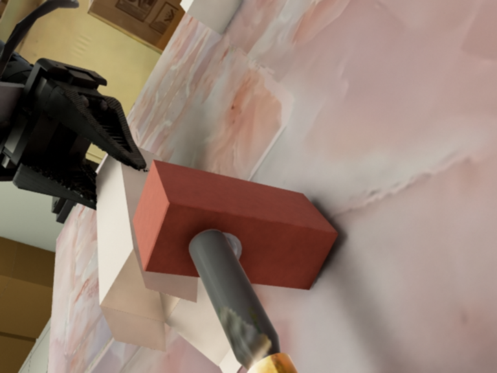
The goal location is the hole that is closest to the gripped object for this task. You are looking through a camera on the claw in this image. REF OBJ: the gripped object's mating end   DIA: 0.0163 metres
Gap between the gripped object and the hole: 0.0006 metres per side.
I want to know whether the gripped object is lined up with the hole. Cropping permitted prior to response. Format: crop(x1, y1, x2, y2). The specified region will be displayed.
crop(50, 130, 290, 370)
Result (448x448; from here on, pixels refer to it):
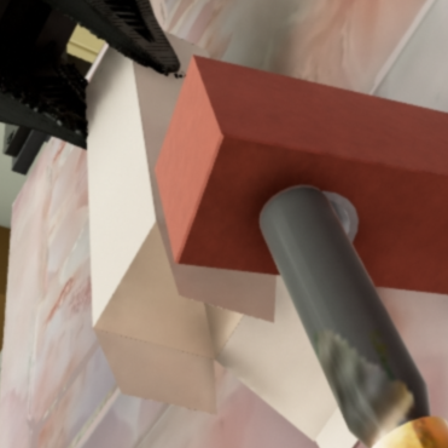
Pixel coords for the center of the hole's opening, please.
(313, 231)
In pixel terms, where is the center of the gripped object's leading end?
(292, 210)
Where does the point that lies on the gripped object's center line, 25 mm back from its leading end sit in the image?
(334, 296)
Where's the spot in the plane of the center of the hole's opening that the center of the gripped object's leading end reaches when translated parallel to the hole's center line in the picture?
(289, 204)
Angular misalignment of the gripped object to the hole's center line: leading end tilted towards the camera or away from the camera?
Towards
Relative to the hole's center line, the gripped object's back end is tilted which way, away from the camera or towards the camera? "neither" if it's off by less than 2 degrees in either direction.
Away
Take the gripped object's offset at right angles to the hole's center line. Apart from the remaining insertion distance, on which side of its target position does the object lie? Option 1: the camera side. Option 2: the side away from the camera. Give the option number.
1
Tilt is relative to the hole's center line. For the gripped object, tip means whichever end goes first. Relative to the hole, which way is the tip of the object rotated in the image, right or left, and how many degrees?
Left, 2 degrees
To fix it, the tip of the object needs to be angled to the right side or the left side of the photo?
It needs to be angled to the right side.
